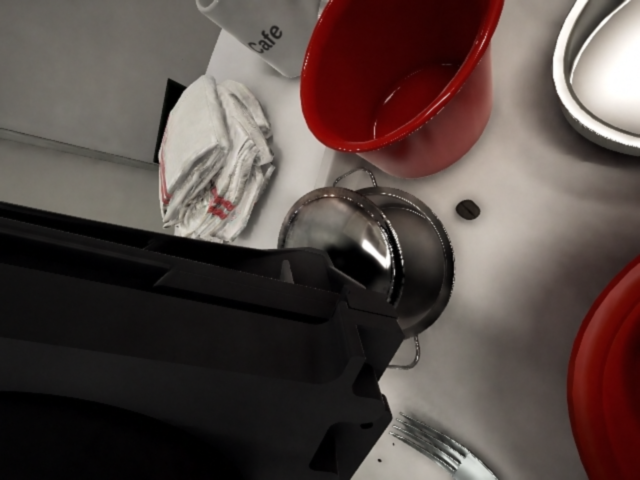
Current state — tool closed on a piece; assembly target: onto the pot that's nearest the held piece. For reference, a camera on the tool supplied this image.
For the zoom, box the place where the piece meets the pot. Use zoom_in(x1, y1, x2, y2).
zoom_in(230, 180, 520, 470)
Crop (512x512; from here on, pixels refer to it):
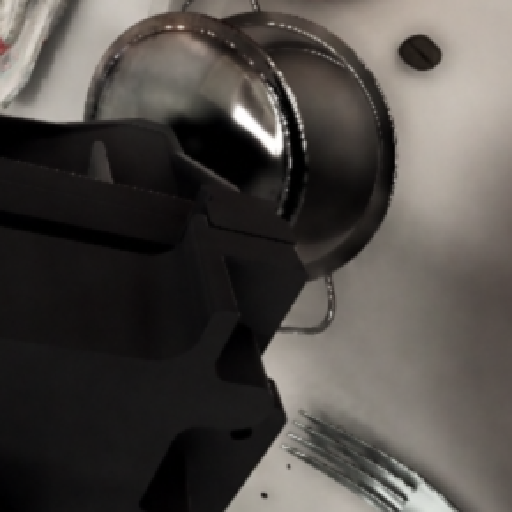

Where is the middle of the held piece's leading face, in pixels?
[175, 146]

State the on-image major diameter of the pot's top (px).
278 px

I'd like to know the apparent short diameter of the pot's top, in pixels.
253 px

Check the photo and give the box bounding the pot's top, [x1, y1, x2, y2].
[141, 11, 397, 286]

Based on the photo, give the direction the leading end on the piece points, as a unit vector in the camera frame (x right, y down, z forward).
[0.60, -0.10, 0.79]

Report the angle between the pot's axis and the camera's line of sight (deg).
27°

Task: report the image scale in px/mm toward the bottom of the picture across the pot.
2.7

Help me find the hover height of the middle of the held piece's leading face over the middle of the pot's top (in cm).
1.5 cm

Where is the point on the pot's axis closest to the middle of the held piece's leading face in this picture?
[221, 149]

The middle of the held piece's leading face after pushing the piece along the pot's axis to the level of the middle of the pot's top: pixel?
[198, 143]

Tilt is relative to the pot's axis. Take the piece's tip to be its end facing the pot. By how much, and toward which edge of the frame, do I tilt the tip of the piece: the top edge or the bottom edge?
7° toward the bottom edge

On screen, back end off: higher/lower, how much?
Lower, 7°

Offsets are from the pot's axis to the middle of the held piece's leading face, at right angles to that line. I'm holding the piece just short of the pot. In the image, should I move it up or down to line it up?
down

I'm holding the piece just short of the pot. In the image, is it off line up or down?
up

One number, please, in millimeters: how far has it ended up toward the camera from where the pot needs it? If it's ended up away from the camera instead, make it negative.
-19 mm

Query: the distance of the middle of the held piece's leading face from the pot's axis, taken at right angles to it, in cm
1.9 cm
